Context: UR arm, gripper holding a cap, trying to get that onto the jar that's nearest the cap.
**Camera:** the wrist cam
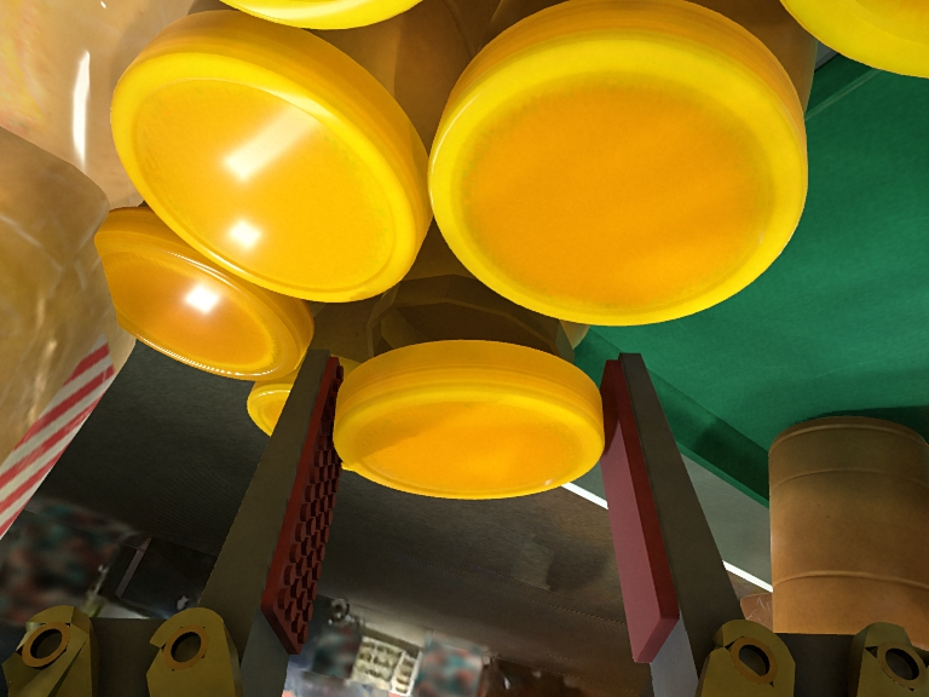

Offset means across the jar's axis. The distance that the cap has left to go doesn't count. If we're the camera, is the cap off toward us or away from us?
toward us

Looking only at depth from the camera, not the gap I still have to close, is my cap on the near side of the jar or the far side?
It's on the near side.

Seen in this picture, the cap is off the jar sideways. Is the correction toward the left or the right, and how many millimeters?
Toward the left, 4 mm
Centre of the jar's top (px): (464, 366)
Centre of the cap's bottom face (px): (468, 413)
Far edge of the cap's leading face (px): (454, 462)
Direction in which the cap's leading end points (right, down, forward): [0.02, -0.83, 0.55]
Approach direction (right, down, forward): [0.23, -0.81, 0.54]
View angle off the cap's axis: 63 degrees
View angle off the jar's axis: 59 degrees
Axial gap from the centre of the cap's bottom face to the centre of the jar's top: 16 mm
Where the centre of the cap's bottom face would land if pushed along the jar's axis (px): (483, 356)
